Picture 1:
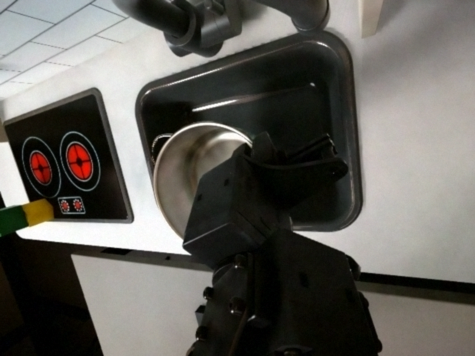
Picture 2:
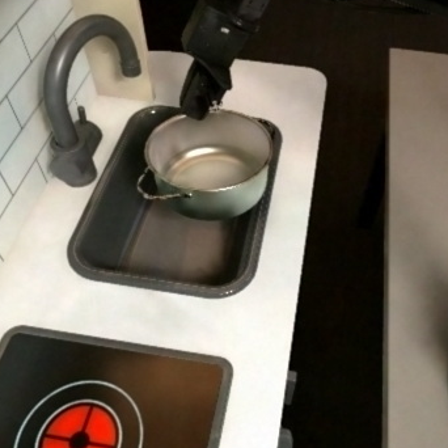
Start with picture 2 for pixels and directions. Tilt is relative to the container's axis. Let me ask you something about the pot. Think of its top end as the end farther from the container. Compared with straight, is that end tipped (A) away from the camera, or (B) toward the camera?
A
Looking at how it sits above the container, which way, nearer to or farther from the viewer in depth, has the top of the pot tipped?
Away from the viewer
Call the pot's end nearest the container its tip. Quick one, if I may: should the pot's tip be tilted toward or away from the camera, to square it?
Away
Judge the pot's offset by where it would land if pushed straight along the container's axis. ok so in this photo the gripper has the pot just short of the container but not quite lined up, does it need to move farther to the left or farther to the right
farther to the left
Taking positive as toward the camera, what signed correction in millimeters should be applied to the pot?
-8 mm
